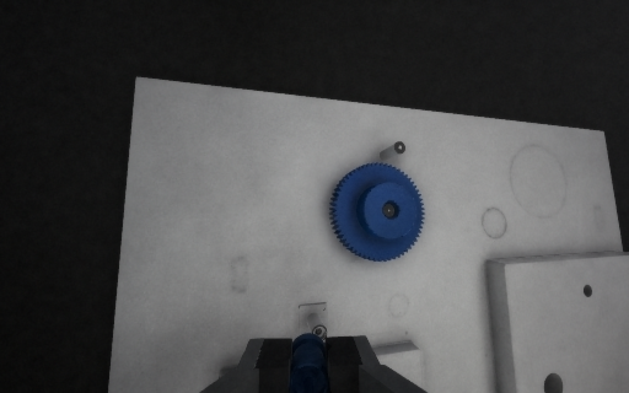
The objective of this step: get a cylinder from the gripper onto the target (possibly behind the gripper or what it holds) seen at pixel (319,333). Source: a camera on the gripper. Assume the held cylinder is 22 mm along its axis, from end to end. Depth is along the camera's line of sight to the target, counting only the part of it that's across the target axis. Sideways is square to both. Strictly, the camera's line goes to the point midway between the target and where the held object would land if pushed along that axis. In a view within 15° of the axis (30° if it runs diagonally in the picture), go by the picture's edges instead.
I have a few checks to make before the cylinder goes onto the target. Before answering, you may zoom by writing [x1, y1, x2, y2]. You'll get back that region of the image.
[230, 243, 380, 393]
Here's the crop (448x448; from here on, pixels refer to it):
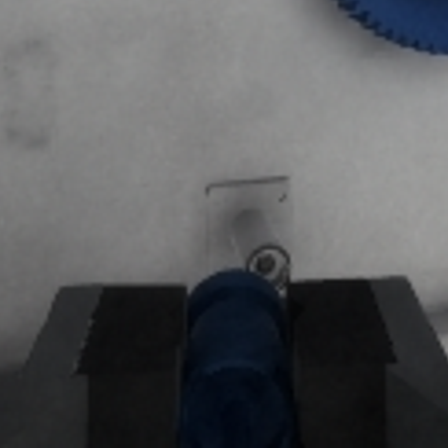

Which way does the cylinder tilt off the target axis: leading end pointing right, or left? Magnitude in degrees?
right, 10 deg

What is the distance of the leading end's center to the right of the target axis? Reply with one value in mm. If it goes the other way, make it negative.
-7

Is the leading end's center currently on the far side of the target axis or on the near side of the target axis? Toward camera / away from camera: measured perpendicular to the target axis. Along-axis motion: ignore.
near side

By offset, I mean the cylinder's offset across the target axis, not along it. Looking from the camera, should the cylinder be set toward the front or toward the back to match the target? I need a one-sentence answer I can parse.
It should be set toward the back.

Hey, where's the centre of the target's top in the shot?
(269, 270)

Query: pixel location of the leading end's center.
(234, 324)

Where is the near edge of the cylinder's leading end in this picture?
(213, 270)

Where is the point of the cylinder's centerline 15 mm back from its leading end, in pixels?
(235, 418)

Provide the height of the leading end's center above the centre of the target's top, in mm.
27 mm

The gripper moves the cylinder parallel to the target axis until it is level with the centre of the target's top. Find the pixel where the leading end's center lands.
(205, 228)

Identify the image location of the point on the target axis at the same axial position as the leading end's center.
(317, 378)

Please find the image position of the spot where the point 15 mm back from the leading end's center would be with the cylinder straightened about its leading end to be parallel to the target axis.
(259, 409)
